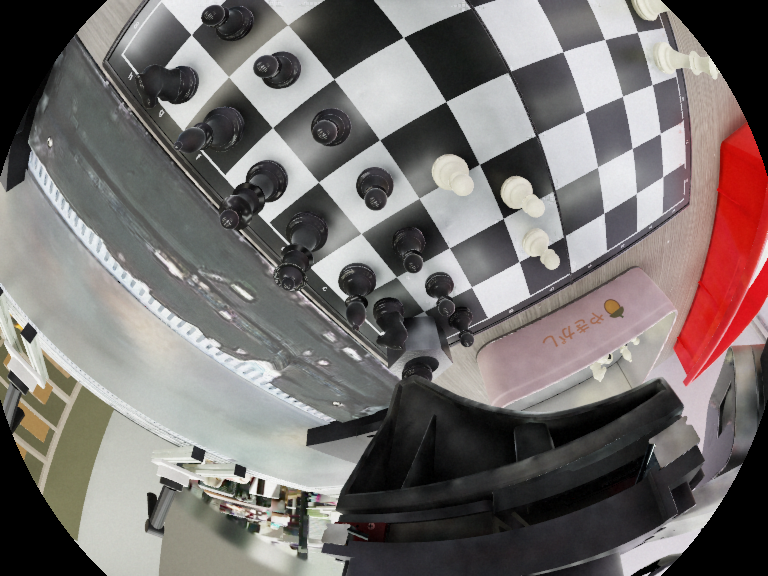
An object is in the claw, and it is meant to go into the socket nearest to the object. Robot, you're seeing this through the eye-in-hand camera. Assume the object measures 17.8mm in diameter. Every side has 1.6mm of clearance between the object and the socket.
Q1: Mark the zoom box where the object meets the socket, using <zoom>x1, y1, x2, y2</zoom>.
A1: <zoom>370, 320, 470, 420</zoom>
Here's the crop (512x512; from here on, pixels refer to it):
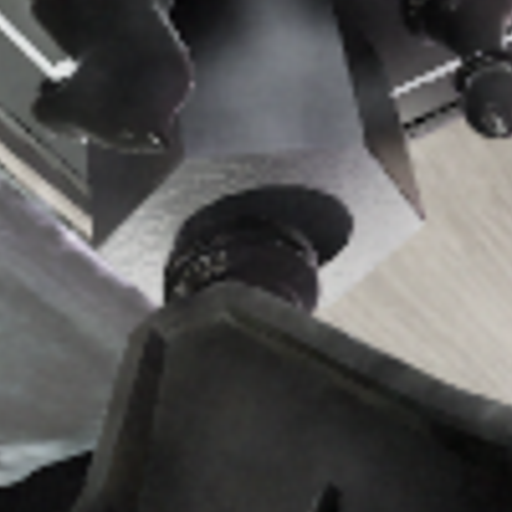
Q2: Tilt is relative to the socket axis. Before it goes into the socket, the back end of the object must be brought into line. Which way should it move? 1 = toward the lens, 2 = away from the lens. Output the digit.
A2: 2
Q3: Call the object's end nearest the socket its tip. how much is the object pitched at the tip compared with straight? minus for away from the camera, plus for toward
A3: -10.5°
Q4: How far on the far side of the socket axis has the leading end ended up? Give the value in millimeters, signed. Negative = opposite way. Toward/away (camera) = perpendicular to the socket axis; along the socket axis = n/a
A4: -0.7
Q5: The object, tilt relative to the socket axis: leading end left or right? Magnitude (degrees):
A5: right, 2.2°
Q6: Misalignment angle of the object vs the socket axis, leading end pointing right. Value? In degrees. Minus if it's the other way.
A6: 2.2
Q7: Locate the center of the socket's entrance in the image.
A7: (263,239)
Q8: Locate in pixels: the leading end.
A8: (238,266)
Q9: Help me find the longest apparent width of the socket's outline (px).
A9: 182 px
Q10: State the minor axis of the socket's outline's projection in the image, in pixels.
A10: 99 px
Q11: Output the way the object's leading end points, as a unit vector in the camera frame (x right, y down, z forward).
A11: [0.02, -0.49, 0.87]
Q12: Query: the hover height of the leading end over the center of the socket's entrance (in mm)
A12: 3.5 mm
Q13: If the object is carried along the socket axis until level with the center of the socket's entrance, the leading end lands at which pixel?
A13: (234,240)
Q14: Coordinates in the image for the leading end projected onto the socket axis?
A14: (267,264)
